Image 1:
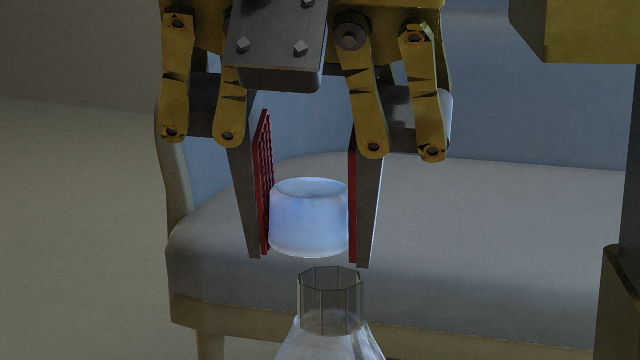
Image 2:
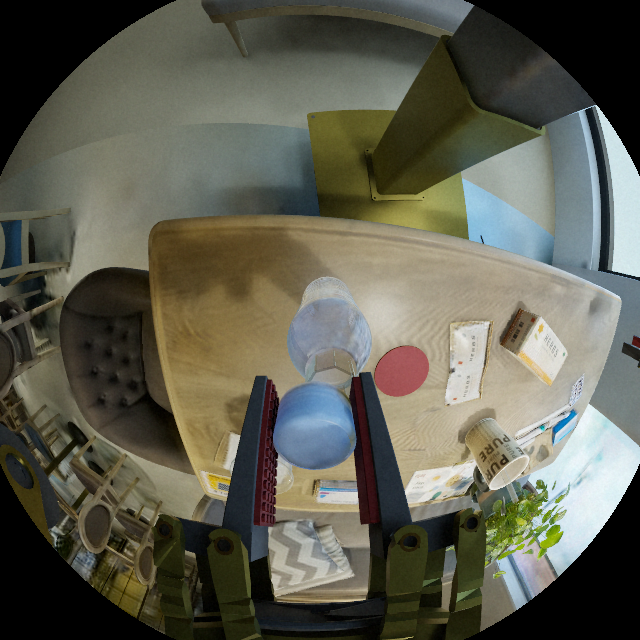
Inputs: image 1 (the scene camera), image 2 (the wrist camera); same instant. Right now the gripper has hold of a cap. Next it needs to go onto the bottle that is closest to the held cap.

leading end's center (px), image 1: [309, 243]
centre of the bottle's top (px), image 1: [330, 277]
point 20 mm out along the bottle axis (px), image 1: [330, 229]
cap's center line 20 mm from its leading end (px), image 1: [310, 194]
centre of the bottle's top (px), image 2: [331, 389]
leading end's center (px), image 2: [315, 410]
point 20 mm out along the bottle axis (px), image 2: [333, 415]
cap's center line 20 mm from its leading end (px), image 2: [314, 442]
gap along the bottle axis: 14 mm
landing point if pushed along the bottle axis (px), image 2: [316, 392]
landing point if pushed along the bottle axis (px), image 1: [309, 278]
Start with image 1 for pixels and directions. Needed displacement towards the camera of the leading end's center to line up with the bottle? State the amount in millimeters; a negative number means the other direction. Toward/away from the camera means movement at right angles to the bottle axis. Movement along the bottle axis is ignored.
-1
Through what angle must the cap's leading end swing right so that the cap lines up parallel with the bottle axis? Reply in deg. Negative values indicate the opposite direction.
1
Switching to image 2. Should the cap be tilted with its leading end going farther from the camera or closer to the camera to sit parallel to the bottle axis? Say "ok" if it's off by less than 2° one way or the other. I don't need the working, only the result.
ok
